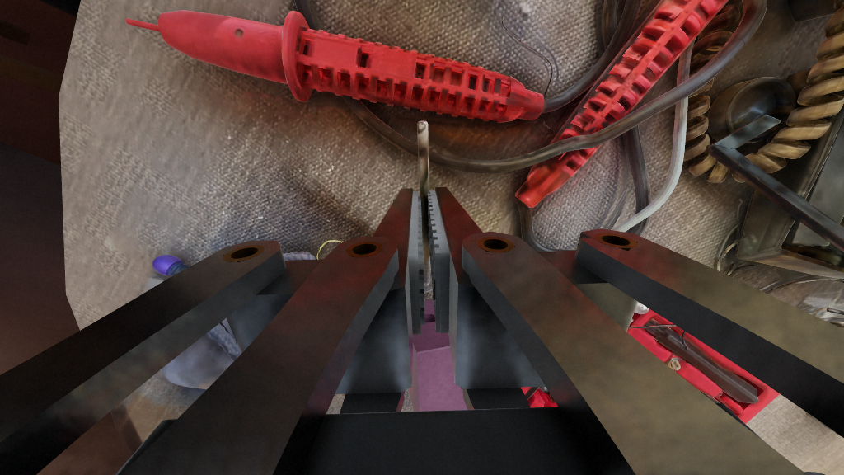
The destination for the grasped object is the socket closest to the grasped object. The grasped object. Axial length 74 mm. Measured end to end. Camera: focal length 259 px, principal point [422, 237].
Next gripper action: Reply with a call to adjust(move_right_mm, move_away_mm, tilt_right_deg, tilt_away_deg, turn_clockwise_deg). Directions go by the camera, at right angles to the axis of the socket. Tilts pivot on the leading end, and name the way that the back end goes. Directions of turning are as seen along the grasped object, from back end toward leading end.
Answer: adjust(0.7, 8.2, 0, 18, 0)

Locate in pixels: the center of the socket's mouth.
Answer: [428, 318]

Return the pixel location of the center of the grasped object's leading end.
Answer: [426, 288]

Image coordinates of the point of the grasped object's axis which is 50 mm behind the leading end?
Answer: [424, 189]

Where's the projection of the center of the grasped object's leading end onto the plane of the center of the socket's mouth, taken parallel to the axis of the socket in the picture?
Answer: [427, 327]

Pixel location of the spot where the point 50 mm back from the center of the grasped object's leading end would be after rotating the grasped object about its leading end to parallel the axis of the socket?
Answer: [423, 181]
